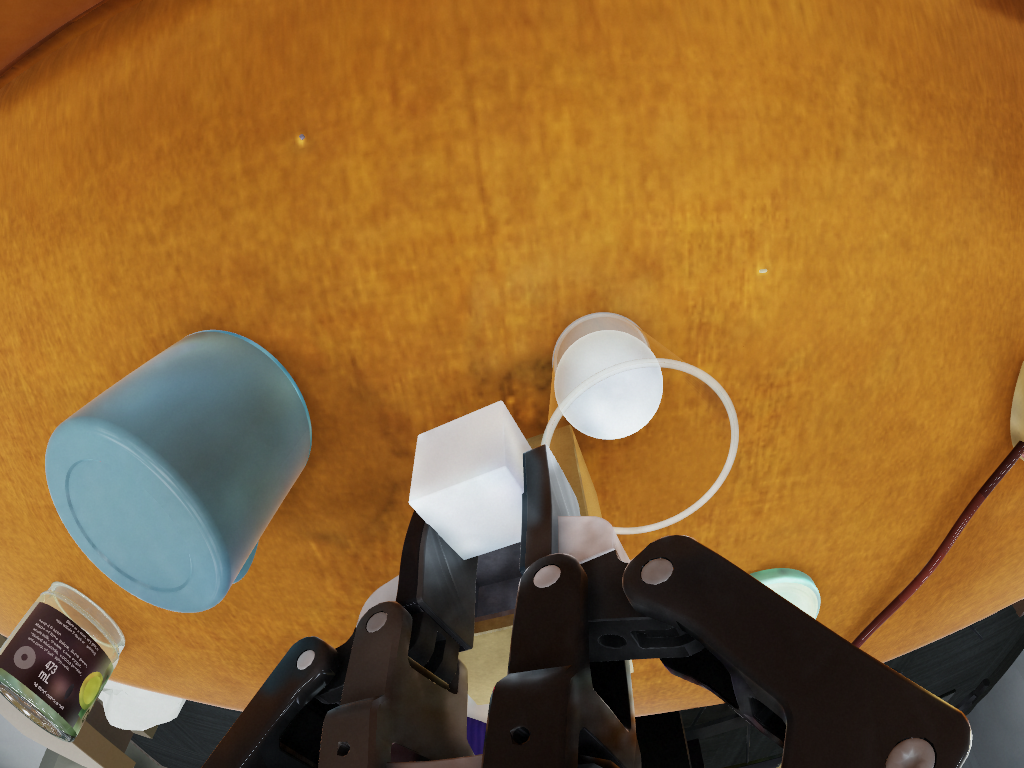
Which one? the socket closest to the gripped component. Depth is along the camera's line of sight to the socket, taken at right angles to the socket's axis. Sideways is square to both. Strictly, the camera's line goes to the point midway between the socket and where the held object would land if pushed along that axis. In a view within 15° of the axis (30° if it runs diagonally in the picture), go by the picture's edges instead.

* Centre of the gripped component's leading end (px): (502, 511)
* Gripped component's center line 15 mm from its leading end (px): (475, 474)
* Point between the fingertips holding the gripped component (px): (499, 499)
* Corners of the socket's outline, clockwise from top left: (460, 558), (538, 537), (542, 601), (453, 622)
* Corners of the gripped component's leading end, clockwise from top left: (462, 493), (541, 463), (551, 532), (461, 561)
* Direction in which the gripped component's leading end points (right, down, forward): [0.43, 0.74, 0.52]
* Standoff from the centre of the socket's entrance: 23.8 mm
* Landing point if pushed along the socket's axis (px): (533, 570)
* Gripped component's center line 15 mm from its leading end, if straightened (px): (480, 467)

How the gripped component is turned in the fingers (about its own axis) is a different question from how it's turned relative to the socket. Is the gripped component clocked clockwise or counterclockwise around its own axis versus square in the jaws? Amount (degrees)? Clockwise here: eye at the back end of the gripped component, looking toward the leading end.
Counterclockwise, 1 deg

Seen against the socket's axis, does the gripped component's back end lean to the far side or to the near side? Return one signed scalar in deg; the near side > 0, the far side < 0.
7

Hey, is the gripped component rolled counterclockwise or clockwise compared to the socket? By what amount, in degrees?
Clockwise, 1 deg

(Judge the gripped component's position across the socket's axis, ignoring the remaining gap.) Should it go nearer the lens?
No

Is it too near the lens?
Yes

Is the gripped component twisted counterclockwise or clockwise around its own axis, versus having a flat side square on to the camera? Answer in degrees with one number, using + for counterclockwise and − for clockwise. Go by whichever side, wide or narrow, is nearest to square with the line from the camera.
-24
